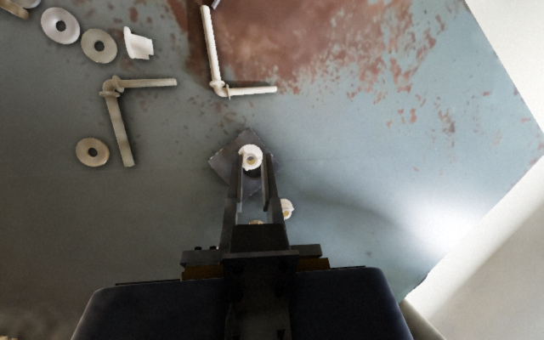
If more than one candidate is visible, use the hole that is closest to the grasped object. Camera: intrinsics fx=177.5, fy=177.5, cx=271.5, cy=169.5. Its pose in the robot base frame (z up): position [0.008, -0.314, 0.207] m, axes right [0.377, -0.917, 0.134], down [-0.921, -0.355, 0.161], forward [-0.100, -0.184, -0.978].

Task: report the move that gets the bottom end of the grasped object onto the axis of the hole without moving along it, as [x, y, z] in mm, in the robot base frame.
[-7.8, -7.9, 0.0]
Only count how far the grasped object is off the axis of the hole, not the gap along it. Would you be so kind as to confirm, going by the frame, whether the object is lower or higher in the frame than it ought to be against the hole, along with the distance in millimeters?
Higher, 10.2 mm
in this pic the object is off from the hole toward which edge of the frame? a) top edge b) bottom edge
a
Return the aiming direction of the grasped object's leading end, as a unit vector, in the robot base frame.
[0.09, 0.04, -1.00]
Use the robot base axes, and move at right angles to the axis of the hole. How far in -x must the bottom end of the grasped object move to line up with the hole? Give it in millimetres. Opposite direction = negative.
7.8
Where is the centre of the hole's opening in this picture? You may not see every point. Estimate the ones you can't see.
(254, 166)
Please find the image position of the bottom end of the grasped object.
(250, 156)
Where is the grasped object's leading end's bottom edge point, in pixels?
(250, 168)
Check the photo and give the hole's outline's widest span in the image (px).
28 px
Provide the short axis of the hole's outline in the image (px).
27 px
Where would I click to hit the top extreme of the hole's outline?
(254, 152)
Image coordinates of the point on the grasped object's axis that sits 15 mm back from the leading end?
(250, 159)
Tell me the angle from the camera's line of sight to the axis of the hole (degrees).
8 deg
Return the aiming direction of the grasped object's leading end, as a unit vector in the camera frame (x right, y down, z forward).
[-0.14, -0.25, 0.96]
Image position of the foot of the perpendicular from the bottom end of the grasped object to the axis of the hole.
(255, 167)
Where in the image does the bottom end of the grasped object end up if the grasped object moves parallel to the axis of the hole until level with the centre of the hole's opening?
(250, 156)
